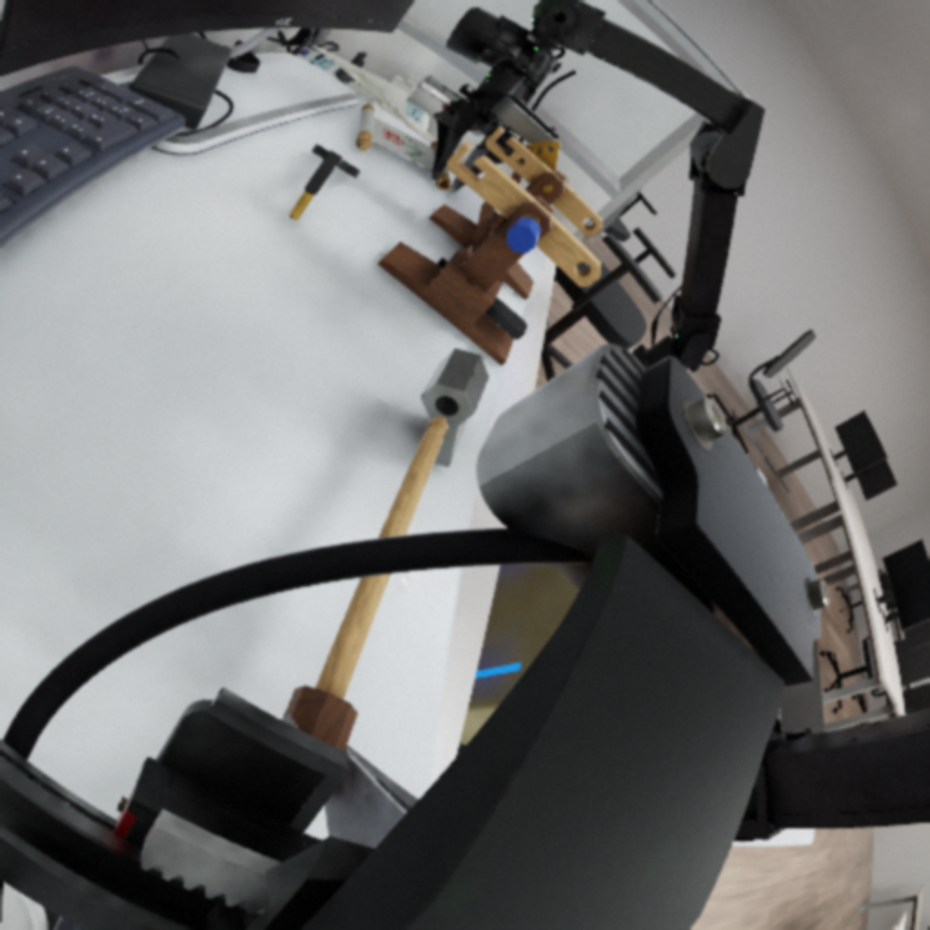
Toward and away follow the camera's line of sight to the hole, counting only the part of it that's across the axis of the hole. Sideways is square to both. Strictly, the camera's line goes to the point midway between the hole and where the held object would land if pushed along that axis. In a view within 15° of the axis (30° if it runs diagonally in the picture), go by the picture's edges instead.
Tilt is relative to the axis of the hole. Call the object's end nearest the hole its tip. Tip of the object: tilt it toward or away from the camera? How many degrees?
Toward, 5°

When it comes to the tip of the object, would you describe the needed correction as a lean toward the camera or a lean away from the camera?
Toward

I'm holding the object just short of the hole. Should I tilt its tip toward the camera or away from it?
Toward the camera.

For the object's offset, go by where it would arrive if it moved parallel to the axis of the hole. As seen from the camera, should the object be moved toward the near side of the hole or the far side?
near

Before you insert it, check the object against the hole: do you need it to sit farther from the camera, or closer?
Closer

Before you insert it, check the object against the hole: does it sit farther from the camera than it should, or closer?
Farther
